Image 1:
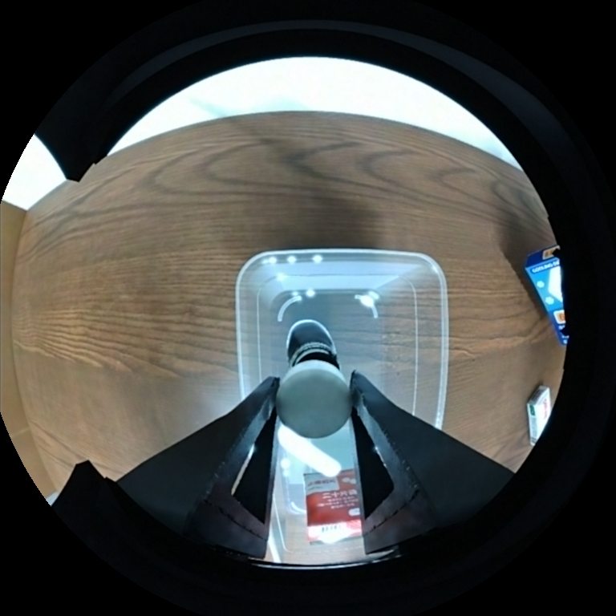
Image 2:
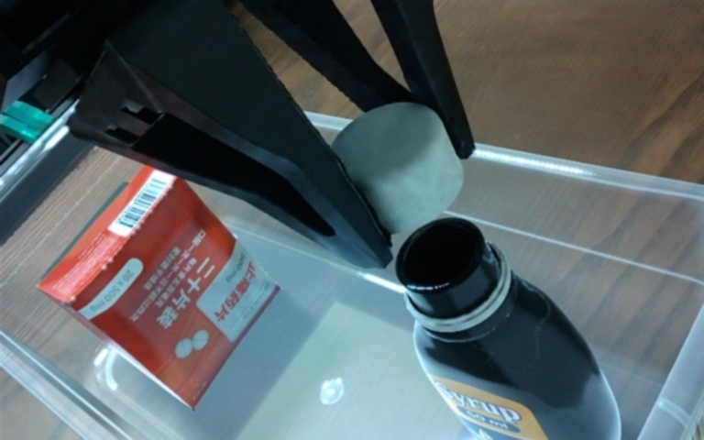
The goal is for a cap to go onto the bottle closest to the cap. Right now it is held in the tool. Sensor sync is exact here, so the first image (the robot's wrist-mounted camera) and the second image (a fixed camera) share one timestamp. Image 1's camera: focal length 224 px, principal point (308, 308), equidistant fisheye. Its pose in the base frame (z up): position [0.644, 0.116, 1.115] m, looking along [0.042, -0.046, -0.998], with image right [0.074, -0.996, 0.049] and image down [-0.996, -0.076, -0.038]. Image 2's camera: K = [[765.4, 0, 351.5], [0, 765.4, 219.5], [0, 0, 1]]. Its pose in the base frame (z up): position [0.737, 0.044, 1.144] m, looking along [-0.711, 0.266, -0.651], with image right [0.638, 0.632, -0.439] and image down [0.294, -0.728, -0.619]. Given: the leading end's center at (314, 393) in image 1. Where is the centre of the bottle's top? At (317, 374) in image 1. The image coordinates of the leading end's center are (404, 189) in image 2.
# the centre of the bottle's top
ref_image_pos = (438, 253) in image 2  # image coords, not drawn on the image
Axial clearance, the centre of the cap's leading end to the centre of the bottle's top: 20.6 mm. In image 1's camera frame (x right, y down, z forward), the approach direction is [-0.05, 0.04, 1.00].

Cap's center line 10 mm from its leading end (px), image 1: (314, 401)
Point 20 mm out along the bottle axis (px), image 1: (321, 386)
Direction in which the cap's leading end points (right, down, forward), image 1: [0.03, 0.05, 1.00]
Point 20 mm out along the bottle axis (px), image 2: (407, 203)
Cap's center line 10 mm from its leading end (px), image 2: (389, 159)
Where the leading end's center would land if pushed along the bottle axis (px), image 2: (435, 240)
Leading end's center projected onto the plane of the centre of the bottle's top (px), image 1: (311, 380)

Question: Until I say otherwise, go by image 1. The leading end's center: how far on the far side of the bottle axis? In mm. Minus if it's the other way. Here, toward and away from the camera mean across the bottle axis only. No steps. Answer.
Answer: 2

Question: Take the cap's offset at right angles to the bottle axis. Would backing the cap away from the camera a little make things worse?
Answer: Yes

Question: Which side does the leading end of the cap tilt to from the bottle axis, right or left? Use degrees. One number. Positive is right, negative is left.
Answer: 3.9

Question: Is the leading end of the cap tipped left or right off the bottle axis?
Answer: Right

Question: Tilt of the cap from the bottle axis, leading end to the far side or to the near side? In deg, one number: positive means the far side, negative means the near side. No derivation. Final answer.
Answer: 1.9

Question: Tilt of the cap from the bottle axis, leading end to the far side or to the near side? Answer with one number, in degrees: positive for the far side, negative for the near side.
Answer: 1.9

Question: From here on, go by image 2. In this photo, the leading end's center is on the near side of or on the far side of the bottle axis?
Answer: Far side

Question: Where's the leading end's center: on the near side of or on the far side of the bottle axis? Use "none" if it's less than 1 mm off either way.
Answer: Far side

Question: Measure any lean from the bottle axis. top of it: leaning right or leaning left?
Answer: right

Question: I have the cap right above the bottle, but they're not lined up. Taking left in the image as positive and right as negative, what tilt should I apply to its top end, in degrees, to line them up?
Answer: 4.1°
